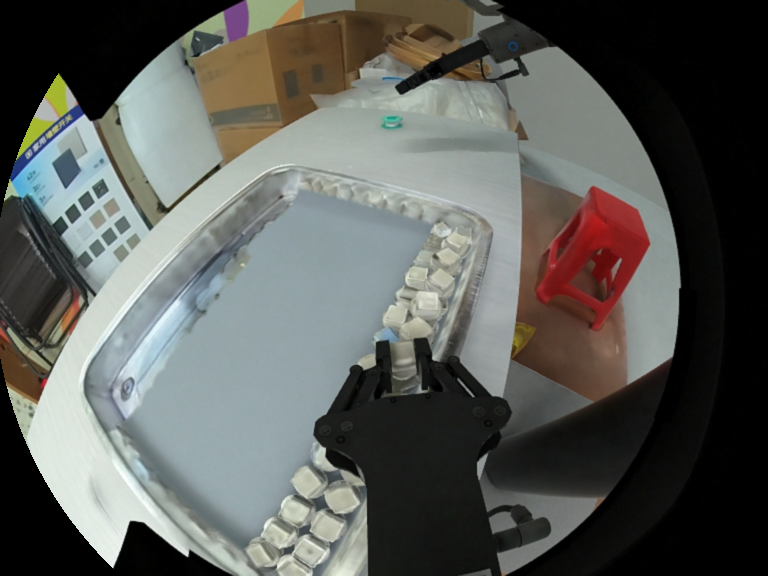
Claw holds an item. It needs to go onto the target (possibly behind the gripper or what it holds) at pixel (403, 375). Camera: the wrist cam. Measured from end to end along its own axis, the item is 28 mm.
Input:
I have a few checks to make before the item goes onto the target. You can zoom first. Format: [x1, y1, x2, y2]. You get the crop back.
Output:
[360, 320, 460, 420]
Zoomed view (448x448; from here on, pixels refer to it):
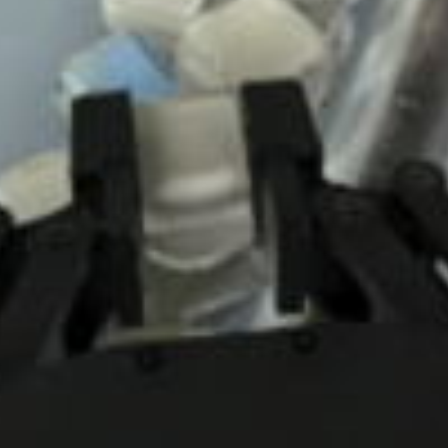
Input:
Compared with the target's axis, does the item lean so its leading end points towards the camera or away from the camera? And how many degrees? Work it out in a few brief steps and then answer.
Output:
If it were straight, the item would be seen about 20° from end-on
It's seen about 21° from end-on
Its back end leans 21 - 20 = 1° away from the camera, so its leading end points towards the camera
=> Towards, 1 degree
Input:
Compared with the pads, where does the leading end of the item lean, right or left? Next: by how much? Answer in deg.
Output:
0 degrees
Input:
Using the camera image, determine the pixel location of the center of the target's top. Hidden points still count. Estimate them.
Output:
(192, 249)
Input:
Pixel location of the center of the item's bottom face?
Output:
(186, 216)
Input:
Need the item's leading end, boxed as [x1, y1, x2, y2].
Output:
[127, 163, 245, 271]
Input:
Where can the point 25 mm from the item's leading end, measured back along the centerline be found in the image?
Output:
(189, 155)
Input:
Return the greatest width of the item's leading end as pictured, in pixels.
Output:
119 px
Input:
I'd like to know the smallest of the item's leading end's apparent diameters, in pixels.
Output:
108 px
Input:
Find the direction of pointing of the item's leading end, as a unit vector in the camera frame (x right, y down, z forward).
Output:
[0.04, 0.62, 0.78]
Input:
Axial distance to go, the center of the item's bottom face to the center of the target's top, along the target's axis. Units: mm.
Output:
10.2 mm
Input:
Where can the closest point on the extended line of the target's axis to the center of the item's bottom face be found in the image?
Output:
(195, 230)
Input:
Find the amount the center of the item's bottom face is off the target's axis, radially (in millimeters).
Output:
2.9 mm
